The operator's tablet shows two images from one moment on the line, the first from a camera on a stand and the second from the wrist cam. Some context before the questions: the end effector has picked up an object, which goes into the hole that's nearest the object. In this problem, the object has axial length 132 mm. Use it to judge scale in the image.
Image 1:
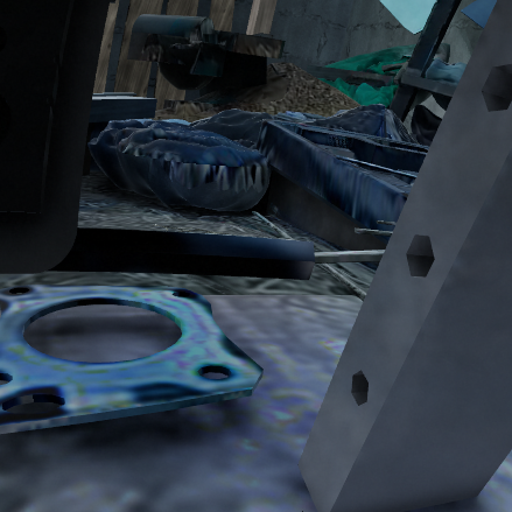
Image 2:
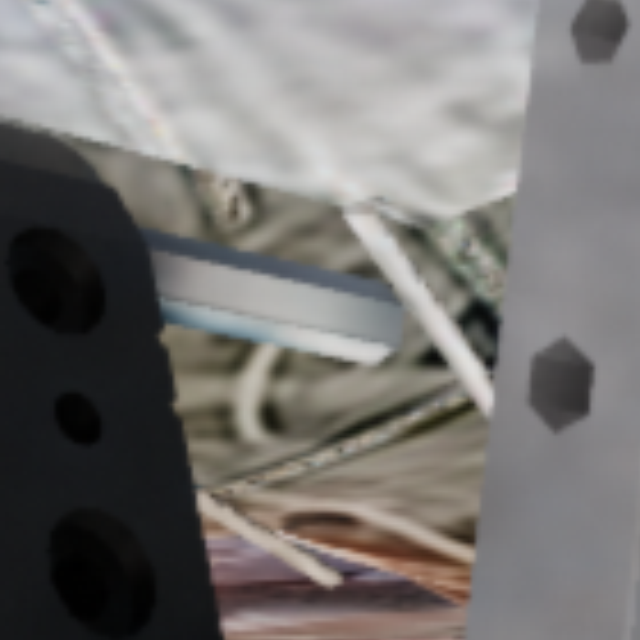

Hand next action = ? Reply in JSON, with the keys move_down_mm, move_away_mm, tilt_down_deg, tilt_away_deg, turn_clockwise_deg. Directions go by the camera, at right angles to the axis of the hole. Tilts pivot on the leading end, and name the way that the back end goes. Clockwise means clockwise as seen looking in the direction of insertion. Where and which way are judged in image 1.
{"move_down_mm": -1.6, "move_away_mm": -0.9, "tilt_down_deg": 1, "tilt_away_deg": -3, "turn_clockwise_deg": 0}

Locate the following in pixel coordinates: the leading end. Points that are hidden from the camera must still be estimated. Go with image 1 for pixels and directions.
[307, 260]

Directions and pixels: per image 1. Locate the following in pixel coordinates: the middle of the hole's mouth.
[419, 256]

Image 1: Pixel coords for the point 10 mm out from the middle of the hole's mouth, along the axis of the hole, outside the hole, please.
[361, 252]

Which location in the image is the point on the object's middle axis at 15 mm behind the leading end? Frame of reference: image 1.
[198, 253]

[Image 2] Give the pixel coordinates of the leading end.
[378, 323]

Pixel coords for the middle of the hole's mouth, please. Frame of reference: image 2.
[560, 384]

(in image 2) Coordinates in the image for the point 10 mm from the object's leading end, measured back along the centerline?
[272, 300]

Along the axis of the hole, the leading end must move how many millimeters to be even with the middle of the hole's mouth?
18 mm

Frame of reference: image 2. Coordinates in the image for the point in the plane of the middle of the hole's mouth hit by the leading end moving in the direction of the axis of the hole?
[561, 360]

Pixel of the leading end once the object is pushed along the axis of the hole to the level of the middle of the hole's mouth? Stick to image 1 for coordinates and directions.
[415, 266]

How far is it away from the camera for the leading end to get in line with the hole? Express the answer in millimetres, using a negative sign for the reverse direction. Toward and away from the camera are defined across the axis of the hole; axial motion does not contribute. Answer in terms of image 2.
0
